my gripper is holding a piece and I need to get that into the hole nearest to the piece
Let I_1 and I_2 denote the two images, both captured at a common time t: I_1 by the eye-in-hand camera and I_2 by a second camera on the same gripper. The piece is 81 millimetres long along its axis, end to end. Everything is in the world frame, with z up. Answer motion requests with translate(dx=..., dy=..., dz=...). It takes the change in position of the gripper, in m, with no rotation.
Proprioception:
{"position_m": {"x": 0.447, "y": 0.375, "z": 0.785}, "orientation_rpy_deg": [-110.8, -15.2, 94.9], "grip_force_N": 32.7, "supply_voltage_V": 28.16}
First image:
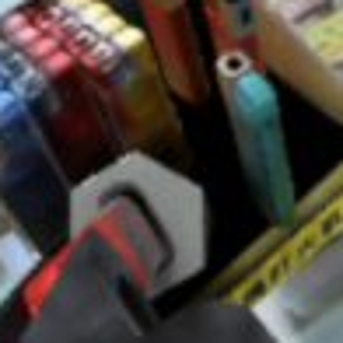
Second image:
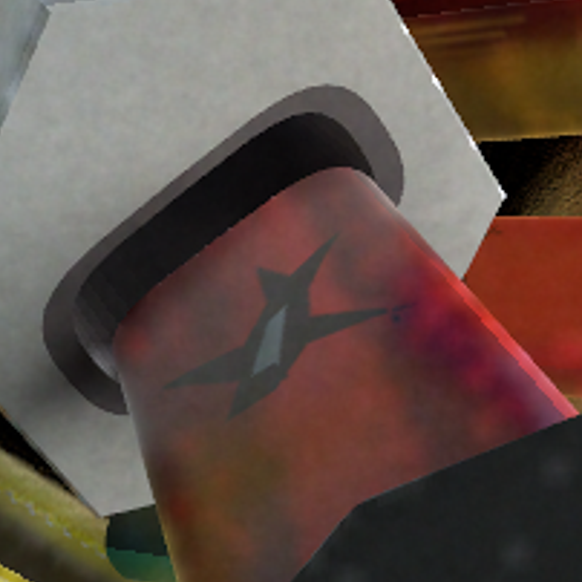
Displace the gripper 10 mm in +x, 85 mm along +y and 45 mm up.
translate(dx=0.010, dy=0.085, dz=0.045)
